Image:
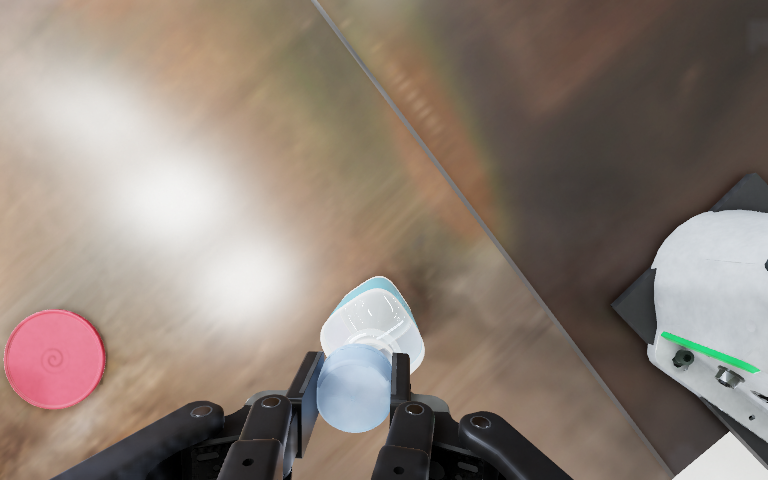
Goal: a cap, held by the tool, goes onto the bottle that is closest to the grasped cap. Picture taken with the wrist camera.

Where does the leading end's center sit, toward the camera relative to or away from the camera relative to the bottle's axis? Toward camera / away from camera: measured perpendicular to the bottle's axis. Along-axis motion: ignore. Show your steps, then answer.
Leading end at (357, 377), bottle at (369, 371)
Gap along the axis ≈ 16.9 mm
Pushed straight on, it lands at (359, 364)
Its miss has a component of 5.3 px toward the camera
Scale that way ≈ 2.16 px/mm
Offset = 5.3 / 2.16 = 2.5 mm
So: Toward

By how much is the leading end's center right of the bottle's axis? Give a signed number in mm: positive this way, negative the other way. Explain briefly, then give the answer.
Leading end at (357, 377), bottle at (369, 371)
Gap along the axis ≈ 16.9 mm
Pushed straight on, it lands at (359, 364)
Its miss has a component of 10.3 px left
Scale that way ≈ 2.15 px/mm
Offset = 10.3 / 2.15 = 4.8 mm
So: -4.8

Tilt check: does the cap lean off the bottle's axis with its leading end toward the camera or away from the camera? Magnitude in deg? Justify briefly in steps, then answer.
If it were straight, the cap would be seen about 20° from end-on
It's seen about 29° from end-on
Its tail end leans 29 - 20 = 9° away from the camera, so its leading end points toward the camera
So: Toward, 9°

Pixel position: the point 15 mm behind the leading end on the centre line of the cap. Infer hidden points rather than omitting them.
(353, 397)

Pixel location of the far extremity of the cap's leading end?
(352, 410)

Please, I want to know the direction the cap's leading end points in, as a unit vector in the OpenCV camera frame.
[0.03, -0.15, 0.99]

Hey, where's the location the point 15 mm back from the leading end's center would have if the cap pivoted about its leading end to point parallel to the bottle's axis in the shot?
(354, 391)

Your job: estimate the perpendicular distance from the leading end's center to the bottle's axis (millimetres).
5.4 mm
